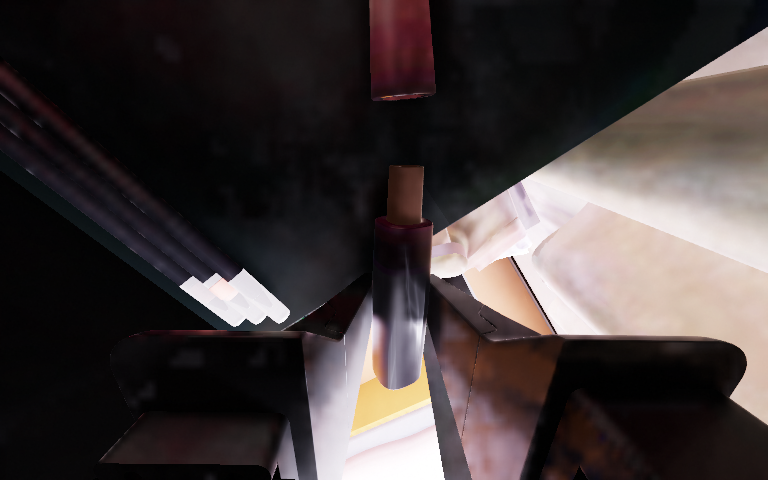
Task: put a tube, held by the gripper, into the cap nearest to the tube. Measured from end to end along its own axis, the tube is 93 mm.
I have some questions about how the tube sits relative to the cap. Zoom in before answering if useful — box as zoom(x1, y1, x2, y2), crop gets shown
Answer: zoom(280, 60, 520, 300)
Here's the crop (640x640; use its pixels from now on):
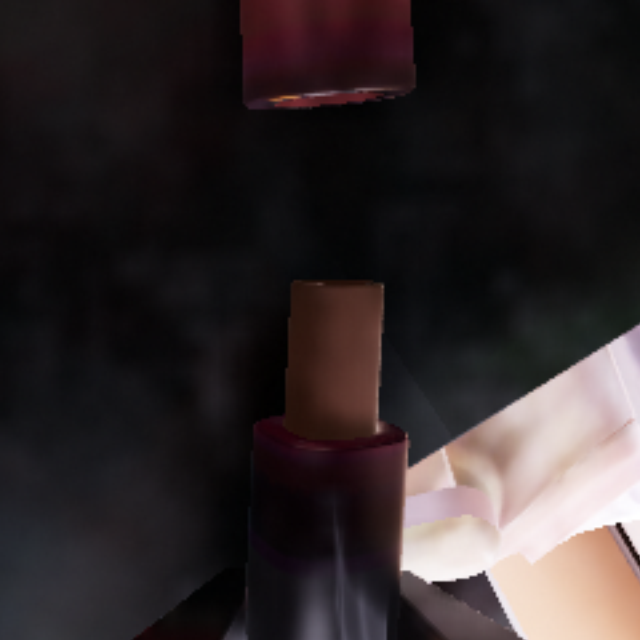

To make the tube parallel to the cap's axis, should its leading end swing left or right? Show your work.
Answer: Leading end at x=337, y=281
50 mm back along its center line: x=321, y=621
If it were straight, that would be at x=350, y=606
The difference has a component of 29.5 px left
At about 6.44 px/mm, that's 29.5 / 6.44 = 4.6 mm
Its rear end leans asin(4.6 / 50) = 5° that way, so its leading end points right
=> Left
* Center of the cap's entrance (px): x=328, y=99
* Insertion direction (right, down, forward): [-0.08, -0.90, -0.42]
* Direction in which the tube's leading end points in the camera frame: [0.02, -0.93, -0.36]

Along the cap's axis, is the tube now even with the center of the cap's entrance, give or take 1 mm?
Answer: No
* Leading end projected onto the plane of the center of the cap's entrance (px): x=329, y=100
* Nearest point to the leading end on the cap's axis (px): x=336, y=281
